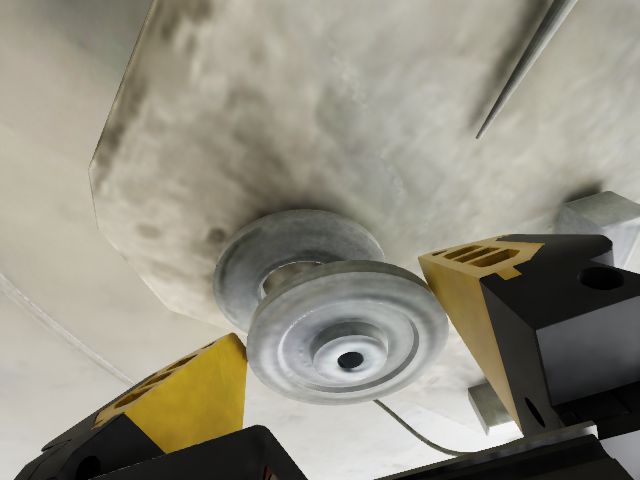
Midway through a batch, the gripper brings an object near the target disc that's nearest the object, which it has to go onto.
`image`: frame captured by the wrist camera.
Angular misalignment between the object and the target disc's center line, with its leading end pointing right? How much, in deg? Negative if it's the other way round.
1

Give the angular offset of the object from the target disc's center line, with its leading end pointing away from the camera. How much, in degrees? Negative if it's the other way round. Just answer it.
4

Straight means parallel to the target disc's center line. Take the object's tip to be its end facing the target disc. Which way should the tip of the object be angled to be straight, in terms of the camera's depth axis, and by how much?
Toward the camera, 4°

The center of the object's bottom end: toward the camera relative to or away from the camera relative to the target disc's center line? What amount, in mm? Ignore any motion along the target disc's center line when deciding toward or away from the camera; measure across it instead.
away, 7 mm

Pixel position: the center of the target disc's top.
(304, 296)

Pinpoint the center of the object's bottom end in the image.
(346, 337)

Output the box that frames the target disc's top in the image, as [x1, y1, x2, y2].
[218, 227, 385, 345]

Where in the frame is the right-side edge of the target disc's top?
(386, 285)

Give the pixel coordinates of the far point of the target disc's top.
(313, 344)

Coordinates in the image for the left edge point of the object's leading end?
(250, 349)

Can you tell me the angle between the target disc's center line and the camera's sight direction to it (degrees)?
47°

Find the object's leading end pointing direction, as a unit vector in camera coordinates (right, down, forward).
[-0.07, -0.53, 0.85]

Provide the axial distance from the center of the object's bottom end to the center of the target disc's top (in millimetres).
25 mm

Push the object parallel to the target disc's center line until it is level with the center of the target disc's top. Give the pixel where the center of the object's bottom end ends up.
(339, 300)
